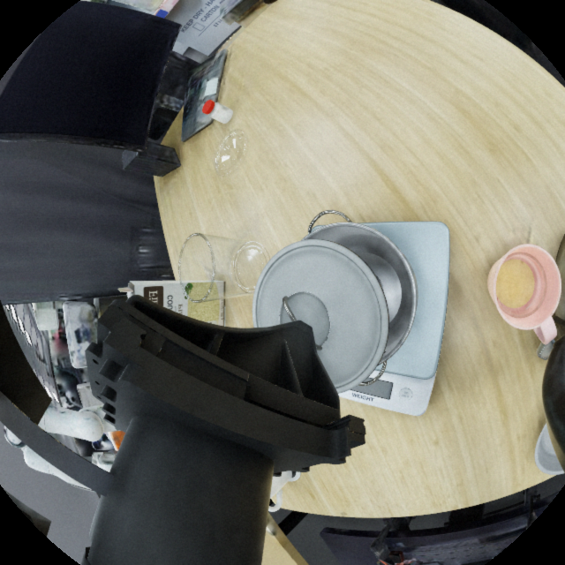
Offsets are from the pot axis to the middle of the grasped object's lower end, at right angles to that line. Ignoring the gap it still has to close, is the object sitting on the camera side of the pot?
No

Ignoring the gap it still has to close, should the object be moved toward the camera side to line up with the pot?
Yes

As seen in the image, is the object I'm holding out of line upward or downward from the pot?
downward

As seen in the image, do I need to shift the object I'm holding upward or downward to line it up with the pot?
upward

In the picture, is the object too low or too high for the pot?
It's too low in the picture.
